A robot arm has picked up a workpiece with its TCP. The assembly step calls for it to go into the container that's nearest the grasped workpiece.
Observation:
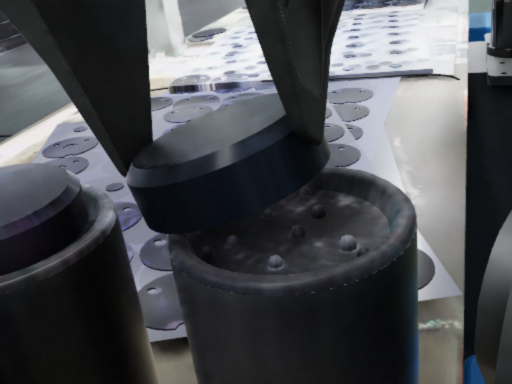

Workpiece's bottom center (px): (237, 182)
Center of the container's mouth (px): (288, 214)
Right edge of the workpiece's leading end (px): (329, 147)
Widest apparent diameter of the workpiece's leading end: 198 px
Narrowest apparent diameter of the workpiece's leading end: 61 px
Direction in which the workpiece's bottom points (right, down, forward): [0.36, 0.87, 0.33]
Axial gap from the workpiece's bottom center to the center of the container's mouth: 0.0087 m
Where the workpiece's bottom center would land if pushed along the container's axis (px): (241, 208)
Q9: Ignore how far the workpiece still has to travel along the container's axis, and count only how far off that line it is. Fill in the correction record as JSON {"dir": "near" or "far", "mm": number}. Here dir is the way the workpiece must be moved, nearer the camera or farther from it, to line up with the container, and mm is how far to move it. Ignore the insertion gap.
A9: {"dir": "near", "mm": 8.3}
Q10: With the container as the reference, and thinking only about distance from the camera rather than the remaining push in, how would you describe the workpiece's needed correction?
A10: Closer to the camera
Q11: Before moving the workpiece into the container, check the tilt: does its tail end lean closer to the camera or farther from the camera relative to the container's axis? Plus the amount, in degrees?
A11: Farther, 5 degrees
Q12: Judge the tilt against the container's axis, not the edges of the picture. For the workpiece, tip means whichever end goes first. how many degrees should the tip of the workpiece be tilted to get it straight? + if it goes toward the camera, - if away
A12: -5°
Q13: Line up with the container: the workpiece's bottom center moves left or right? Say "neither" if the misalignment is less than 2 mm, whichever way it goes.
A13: Right
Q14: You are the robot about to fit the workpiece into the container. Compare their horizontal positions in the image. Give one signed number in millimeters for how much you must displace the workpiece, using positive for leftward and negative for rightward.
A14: -13.8 mm
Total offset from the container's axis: 0.0161 m
